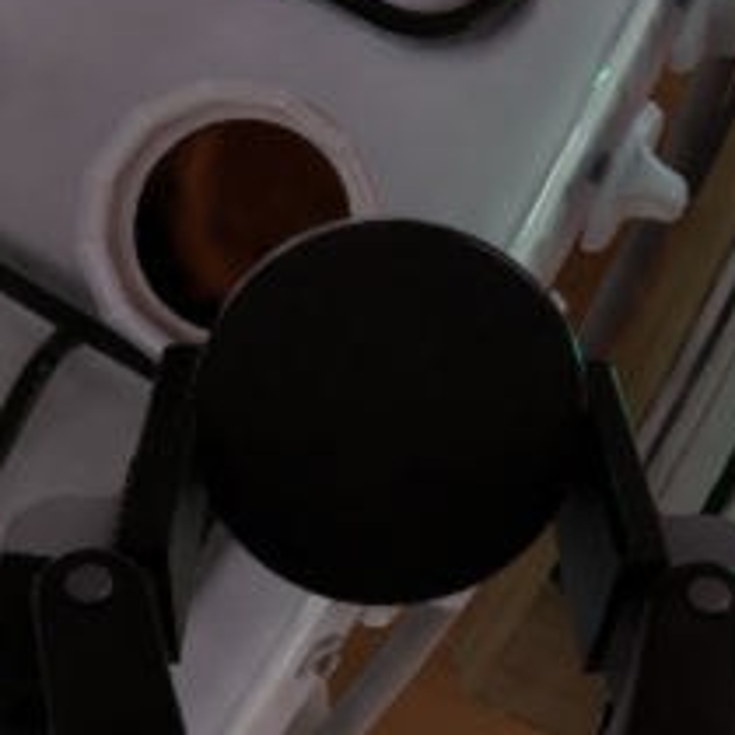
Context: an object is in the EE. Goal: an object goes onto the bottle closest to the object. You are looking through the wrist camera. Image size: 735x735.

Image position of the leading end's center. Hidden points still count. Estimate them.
(380, 394)
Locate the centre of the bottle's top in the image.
(223, 230)
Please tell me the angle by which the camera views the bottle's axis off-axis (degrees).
5 deg
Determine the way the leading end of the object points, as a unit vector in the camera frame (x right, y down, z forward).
[-0.04, 0.08, 1.00]
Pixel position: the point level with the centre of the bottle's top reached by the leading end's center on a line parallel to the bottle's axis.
(378, 388)
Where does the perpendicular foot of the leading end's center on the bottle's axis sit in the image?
(220, 231)
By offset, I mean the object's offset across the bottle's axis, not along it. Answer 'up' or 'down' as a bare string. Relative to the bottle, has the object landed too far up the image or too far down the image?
down
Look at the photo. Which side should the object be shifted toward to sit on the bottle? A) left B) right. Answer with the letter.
A
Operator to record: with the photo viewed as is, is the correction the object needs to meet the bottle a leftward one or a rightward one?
Leftward
